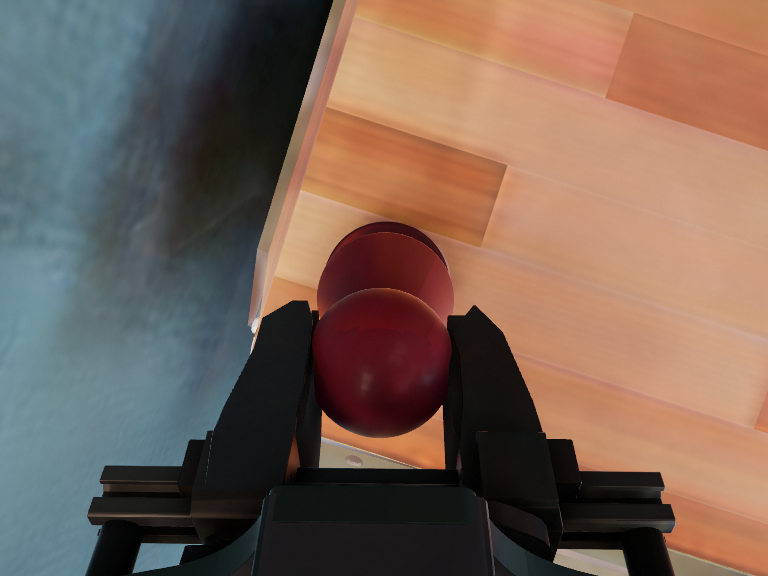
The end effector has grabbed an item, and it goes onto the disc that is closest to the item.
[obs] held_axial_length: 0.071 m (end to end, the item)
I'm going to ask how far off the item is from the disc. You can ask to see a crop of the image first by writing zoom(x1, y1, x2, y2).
zoom(260, 190, 520, 450)
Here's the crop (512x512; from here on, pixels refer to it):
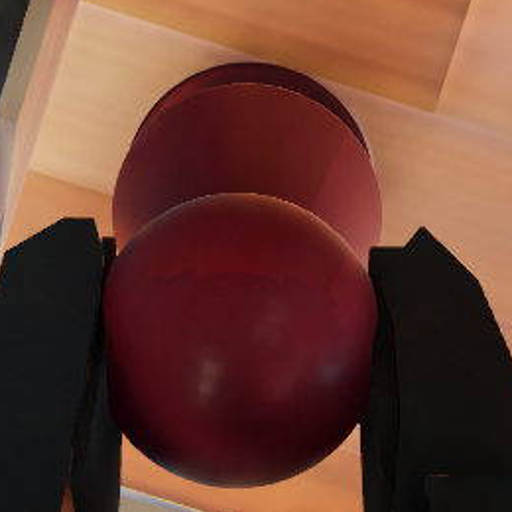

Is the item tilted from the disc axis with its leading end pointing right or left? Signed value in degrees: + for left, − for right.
0

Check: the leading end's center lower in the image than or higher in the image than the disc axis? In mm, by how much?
lower, 2.6 mm

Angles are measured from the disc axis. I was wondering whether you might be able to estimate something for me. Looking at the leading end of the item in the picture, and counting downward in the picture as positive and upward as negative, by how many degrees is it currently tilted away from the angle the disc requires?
-9°

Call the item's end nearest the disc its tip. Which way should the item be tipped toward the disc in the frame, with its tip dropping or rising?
dropping
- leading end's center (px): [247, 215]
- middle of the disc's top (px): [248, 187]
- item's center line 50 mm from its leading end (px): [239, 325]
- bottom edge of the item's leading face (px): [247, 342]
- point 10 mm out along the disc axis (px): [247, 191]
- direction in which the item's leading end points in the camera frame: [0.02, -0.23, 0.97]

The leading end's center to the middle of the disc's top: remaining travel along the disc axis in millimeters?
Can't tell exactly from nearly end-on: roughly 4 to 27 mm. A side view would settle it.
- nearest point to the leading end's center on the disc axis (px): [247, 197]
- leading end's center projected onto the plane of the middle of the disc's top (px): [248, 203]
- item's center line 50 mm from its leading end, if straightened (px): [242, 255]
